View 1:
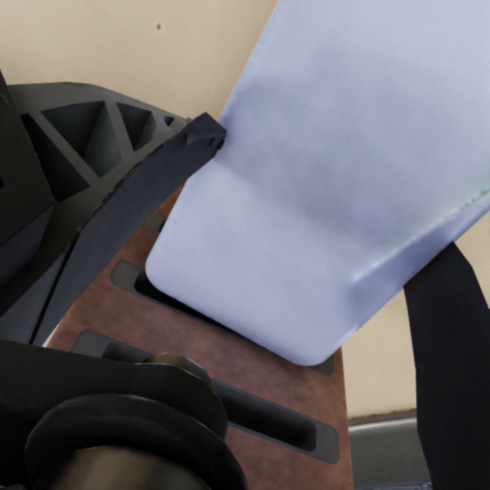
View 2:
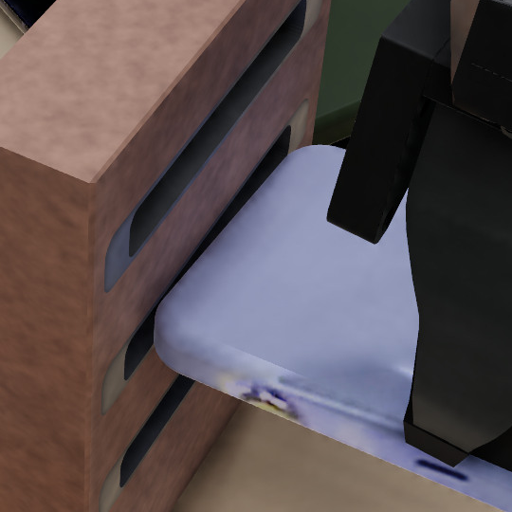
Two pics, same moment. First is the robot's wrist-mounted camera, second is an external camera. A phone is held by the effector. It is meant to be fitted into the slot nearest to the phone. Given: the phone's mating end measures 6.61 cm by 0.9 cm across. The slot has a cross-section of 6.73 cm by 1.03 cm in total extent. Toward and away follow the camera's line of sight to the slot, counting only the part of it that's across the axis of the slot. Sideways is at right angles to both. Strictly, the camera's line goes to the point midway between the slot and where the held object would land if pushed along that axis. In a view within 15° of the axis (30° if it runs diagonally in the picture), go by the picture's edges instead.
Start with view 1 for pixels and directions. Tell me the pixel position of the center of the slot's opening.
(228, 319)

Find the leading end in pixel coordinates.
(228, 320)

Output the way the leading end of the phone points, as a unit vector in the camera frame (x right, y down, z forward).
[-0.45, 0.66, 0.60]

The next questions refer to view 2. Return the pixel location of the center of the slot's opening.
(212, 244)

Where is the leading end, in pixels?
(223, 237)

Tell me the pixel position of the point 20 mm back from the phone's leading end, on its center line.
(322, 275)

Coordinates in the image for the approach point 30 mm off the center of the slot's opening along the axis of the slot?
(362, 306)

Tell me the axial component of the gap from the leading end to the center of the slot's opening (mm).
1.8

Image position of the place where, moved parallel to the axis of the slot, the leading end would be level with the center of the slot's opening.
(214, 233)

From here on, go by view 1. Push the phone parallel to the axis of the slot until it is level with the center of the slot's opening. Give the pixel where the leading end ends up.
(226, 323)

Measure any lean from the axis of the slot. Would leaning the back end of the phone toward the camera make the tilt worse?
Yes

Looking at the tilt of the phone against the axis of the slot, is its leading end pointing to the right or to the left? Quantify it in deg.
2 deg left

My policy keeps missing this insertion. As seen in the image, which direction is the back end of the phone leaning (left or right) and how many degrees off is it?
Right, 2 degrees

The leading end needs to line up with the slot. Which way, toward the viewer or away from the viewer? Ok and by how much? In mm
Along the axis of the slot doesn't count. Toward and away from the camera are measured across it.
2.6 mm away

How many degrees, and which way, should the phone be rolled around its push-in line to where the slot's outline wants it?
6° counterclockwise.

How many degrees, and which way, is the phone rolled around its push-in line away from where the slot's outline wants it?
6° clockwise.

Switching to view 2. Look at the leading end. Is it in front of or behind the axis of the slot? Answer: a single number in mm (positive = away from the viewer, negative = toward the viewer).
-1.5

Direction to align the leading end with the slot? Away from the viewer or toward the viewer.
away

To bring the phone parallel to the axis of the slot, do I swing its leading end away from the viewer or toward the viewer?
toward

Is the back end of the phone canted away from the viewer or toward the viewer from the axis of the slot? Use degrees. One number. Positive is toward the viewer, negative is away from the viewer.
3
